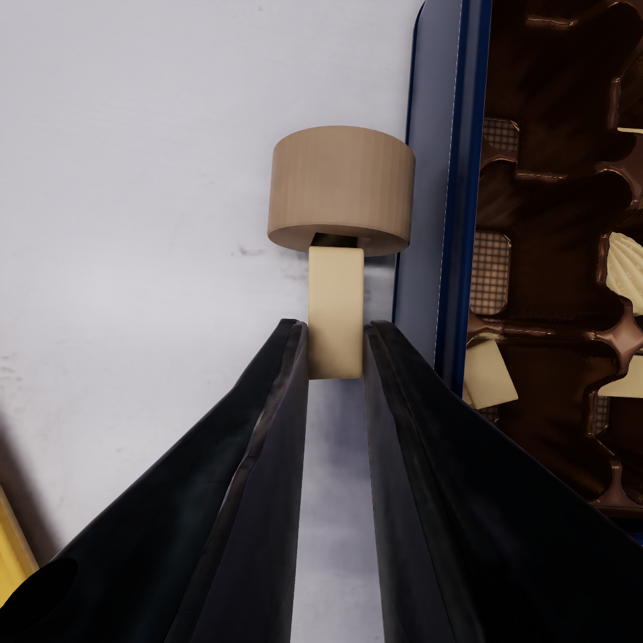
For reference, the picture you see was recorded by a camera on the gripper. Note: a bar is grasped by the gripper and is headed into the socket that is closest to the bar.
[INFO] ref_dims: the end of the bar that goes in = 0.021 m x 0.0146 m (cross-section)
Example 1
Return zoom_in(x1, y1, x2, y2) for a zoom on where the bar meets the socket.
zoom_in(190, 200, 410, 420)
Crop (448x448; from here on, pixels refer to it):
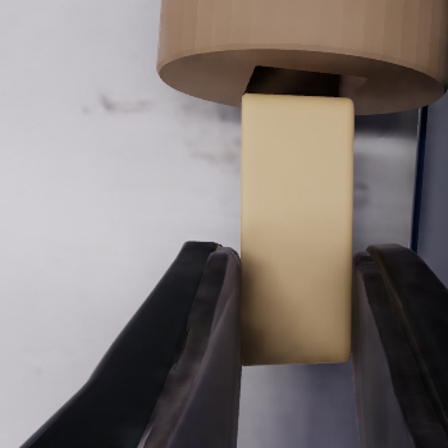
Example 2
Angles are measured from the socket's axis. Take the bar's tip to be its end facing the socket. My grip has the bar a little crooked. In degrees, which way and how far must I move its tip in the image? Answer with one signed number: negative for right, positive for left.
-3.9°
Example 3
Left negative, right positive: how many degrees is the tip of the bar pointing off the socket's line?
-3.9°
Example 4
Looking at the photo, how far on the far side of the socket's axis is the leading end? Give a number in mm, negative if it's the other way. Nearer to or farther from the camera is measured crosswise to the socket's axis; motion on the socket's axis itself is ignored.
-4
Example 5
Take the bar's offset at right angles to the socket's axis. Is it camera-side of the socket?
Yes.
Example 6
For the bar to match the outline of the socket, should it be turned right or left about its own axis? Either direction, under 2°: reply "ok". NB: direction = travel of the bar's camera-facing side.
right
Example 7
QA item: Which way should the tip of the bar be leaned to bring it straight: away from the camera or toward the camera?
The tip should be leaned 2.3° away from the camera.
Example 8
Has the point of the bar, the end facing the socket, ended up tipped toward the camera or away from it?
Toward the camera
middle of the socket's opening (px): (300, 88)
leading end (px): (299, 103)
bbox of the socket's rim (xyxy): [242, 65, 366, 104]
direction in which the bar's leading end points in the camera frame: [0.00, -1.00, -0.03]
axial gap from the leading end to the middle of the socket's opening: 3 mm
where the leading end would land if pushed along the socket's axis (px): (301, 82)
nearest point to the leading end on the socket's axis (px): (299, 108)
